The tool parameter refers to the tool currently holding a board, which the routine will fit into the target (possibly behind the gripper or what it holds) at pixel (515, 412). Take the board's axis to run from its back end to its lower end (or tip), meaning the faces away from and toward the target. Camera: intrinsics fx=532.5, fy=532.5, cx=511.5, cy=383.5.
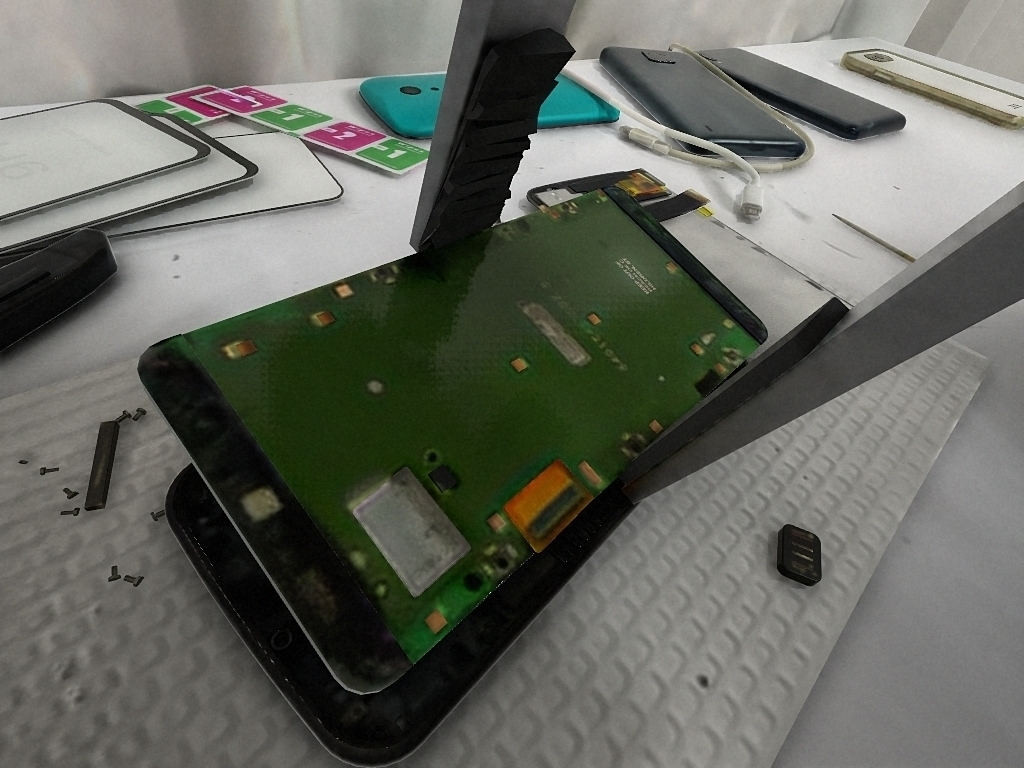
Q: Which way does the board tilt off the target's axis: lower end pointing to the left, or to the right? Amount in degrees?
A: Left, 14 degrees

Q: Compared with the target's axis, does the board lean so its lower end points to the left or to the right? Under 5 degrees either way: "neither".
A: Left

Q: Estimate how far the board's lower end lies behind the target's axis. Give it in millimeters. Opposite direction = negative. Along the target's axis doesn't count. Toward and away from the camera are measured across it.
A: 2.5

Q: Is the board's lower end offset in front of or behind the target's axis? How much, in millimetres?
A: Behind, 2.5 mm

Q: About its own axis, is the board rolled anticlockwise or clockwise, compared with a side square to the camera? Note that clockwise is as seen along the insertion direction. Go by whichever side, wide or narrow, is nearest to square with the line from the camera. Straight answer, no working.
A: Clockwise

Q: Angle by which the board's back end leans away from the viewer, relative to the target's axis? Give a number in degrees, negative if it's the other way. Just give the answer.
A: -8

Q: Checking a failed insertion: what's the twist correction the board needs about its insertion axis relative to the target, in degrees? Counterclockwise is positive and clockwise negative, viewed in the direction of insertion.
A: 2°

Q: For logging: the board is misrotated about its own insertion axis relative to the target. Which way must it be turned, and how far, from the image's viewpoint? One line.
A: counterclockwise 2 degrees
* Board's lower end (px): [534, 350]
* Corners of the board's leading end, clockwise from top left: [128, 366], [611, 192], [764, 341], [357, 714]
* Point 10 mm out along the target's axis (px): [520, 384]
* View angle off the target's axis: 42 degrees
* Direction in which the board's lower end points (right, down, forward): [-0.34, 0.53, 0.78]
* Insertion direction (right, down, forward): [-0.13, 0.69, 0.71]
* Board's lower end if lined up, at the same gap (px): [526, 356]
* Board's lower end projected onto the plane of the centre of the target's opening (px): [522, 406]
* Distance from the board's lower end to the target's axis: 2.8 mm
